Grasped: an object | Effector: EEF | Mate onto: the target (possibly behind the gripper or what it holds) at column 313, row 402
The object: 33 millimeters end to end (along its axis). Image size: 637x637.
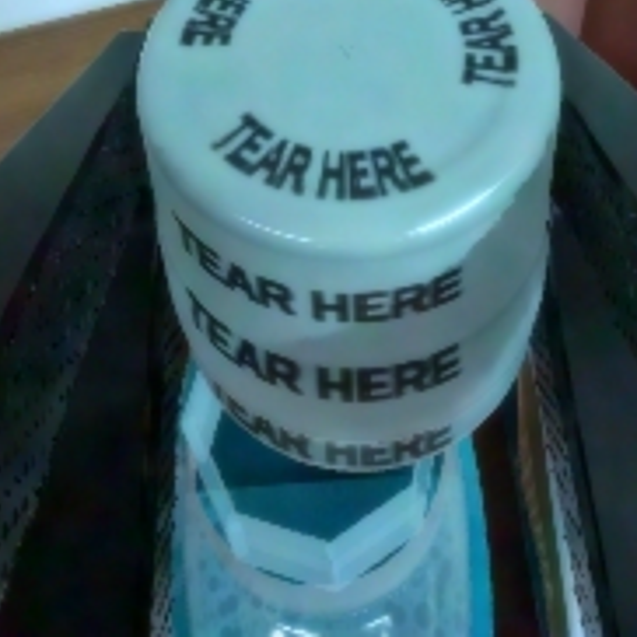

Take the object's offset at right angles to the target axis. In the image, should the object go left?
Yes
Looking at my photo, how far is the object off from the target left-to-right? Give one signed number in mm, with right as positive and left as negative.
+5.0 mm
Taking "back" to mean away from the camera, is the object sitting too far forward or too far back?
too far back
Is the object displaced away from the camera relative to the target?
Yes
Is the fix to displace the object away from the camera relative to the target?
No
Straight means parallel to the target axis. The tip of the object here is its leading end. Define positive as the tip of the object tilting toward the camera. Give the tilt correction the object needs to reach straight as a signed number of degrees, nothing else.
-4
